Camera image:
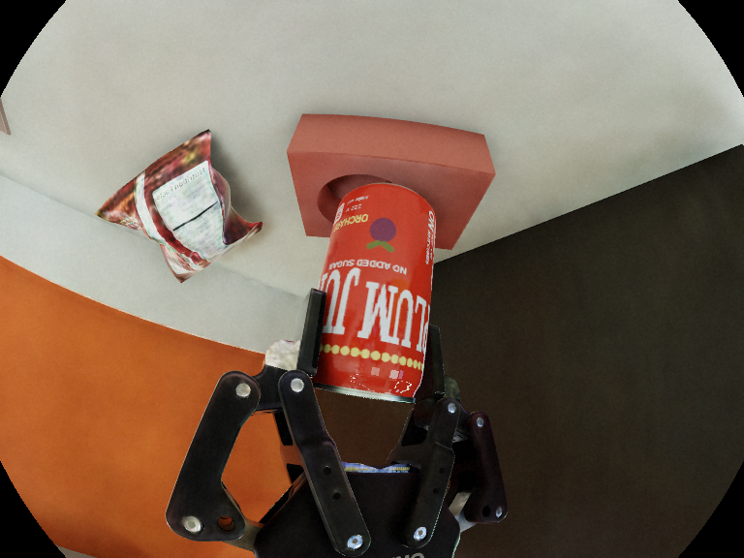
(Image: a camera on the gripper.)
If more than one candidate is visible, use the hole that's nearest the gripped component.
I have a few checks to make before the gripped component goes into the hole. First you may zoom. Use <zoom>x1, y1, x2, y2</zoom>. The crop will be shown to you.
<zoom>230, 110, 560, 440</zoom>
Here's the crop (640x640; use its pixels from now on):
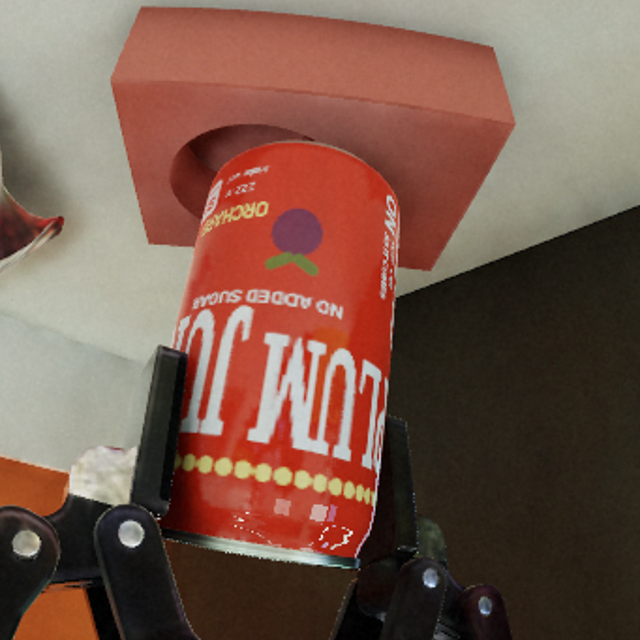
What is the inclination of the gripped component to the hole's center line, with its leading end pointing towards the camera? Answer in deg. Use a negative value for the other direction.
1
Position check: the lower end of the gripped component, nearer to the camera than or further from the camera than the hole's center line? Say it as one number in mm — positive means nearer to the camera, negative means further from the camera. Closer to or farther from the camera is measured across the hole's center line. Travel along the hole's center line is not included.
8.5
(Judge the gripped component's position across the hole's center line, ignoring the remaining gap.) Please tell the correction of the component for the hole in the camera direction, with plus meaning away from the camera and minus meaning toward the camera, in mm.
+8.5 mm
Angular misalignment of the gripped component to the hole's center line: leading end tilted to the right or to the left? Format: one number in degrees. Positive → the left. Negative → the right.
-5
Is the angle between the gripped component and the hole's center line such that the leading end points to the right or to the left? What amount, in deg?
5 degrees right
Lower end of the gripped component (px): [306, 192]
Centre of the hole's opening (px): [258, 187]
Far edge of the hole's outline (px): [257, 236]
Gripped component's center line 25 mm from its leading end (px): [295, 262]
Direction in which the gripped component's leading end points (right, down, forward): [0.15, -0.91, 0.39]
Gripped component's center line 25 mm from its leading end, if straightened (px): [302, 262]
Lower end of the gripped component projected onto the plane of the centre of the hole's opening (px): [307, 175]
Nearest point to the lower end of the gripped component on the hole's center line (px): [256, 205]
